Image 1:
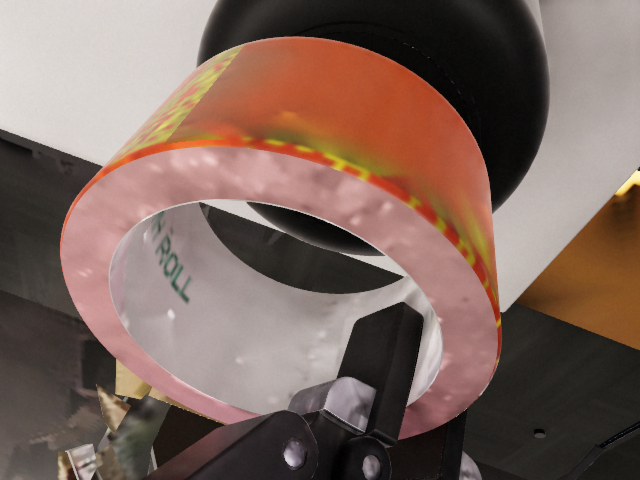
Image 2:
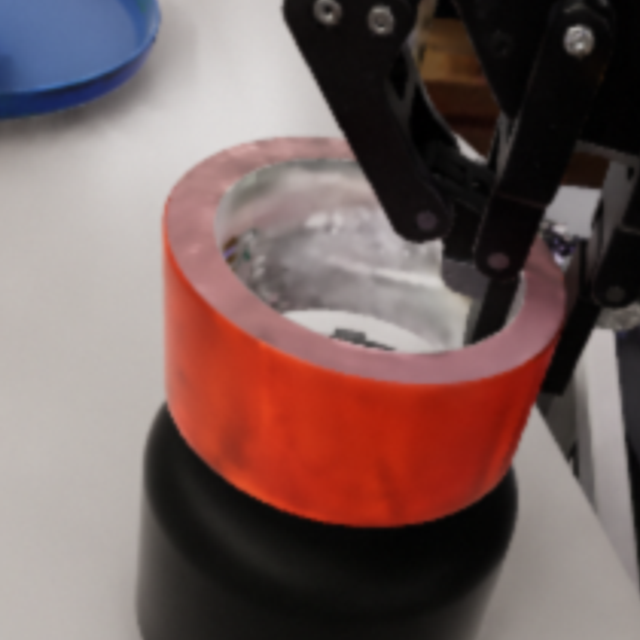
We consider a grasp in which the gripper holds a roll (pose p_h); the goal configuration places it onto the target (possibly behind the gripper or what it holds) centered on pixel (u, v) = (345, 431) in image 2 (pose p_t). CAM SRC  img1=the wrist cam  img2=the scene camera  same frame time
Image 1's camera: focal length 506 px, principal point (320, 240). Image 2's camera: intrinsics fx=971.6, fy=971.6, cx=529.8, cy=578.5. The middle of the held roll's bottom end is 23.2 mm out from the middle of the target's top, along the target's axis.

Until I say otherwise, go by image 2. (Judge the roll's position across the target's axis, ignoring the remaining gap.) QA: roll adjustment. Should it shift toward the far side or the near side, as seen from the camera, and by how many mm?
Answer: Far side, 9.8 mm

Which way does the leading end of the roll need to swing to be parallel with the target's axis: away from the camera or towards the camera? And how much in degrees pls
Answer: Away, 1 deg

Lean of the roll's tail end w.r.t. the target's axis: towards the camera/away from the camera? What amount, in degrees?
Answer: Away, 1 deg

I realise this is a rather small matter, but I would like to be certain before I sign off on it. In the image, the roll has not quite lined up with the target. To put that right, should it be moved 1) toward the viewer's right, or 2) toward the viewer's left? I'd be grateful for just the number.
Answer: 1

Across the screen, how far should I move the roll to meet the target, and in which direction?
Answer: 0.8 mm to the right
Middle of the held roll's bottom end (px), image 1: (315, 205)
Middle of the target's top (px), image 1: (351, 146)
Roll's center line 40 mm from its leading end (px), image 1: (280, 305)
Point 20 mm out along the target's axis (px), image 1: (340, 182)
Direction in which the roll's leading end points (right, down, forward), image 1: [0.20, -0.65, 0.73]
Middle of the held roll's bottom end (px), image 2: (349, 396)
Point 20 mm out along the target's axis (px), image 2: (355, 382)
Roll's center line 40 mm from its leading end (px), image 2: (371, 277)
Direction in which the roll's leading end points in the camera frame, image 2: [-0.27, 0.61, 0.74]
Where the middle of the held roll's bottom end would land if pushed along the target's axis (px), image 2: (339, 452)
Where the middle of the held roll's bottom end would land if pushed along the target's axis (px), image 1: (329, 162)
